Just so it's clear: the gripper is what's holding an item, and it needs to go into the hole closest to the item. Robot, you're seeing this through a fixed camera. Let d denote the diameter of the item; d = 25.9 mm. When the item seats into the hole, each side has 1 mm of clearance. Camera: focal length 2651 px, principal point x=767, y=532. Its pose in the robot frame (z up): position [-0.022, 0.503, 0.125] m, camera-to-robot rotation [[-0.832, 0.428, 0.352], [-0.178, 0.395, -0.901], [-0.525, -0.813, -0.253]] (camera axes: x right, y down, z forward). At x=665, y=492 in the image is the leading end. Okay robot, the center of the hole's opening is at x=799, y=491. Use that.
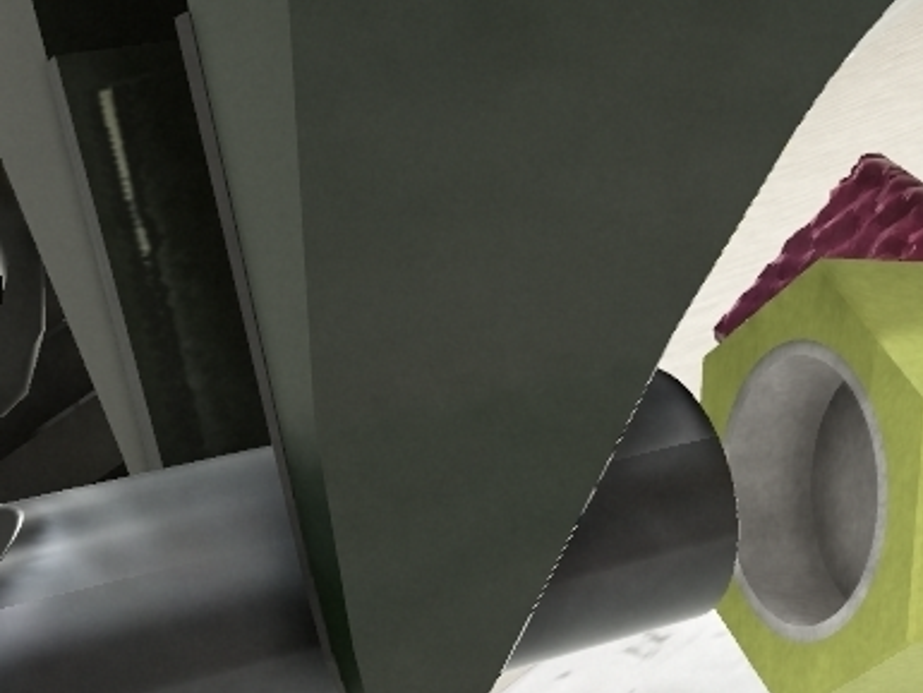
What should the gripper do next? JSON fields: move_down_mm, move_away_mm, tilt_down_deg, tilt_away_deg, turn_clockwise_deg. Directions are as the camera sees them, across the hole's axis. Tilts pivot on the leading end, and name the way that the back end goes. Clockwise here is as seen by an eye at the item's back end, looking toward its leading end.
{"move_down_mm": 0.1, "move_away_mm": -0.3, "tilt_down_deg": -11, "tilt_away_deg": 1, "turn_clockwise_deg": 0}

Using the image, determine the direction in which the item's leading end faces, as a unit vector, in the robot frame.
[-0.57, -0.73, -0.39]

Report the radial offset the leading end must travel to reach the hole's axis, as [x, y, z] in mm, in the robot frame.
[-0.1, 0.2, -0.1]

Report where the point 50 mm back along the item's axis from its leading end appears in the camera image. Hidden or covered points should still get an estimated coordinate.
x=205, y=608

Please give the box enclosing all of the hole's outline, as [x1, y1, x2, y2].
[726, 355, 878, 625]

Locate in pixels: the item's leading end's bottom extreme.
x=689, y=618

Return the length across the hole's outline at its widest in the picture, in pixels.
271 px

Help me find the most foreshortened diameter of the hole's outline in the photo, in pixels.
150 px

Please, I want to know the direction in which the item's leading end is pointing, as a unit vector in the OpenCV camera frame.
[0.81, -0.22, 0.55]

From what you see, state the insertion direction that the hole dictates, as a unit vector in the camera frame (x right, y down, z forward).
[0.84, -0.02, 0.55]

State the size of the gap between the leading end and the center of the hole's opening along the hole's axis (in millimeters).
16.0 mm

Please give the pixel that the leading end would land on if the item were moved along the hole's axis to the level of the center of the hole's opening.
x=797, y=490
